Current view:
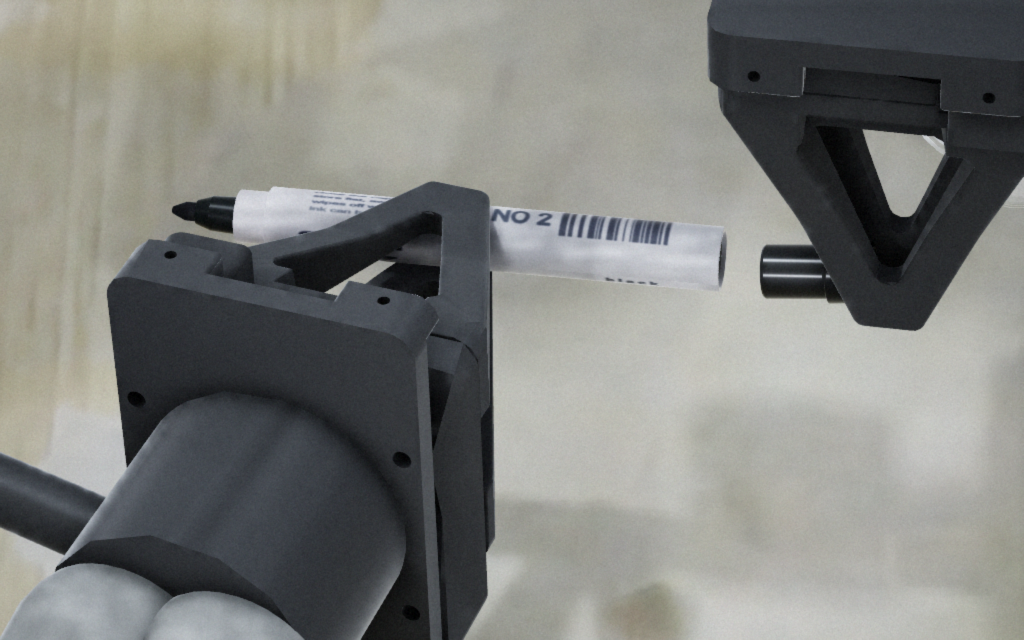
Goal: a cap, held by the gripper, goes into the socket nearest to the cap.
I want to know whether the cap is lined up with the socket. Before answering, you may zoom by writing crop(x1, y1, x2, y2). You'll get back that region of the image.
crop(640, 160, 830, 350)
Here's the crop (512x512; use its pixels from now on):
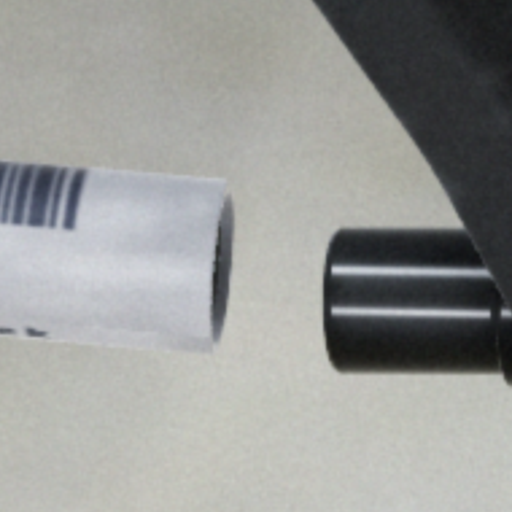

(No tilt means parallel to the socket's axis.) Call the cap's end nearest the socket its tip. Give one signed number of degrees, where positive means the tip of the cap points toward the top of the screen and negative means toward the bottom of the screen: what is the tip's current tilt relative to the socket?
-5.1

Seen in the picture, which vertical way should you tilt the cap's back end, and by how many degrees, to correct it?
Down, 5.1°

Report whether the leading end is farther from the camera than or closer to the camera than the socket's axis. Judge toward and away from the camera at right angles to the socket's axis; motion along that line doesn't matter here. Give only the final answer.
Farther

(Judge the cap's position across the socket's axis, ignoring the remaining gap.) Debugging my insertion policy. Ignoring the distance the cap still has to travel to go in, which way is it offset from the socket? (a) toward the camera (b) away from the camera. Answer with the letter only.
b

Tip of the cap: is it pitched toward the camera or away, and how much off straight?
Away, 4.1°
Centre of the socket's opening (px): (222, 268)
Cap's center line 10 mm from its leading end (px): (457, 300)
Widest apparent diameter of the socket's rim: 151 px
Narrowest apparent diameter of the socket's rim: 17 px
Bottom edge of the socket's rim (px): (215, 344)
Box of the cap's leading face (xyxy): [321, 227, 346, 374]
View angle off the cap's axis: 80.0 degrees
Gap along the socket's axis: 8.7 mm
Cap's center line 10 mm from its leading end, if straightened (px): (458, 311)
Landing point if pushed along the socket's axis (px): (225, 290)
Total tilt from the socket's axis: 6.5 degrees
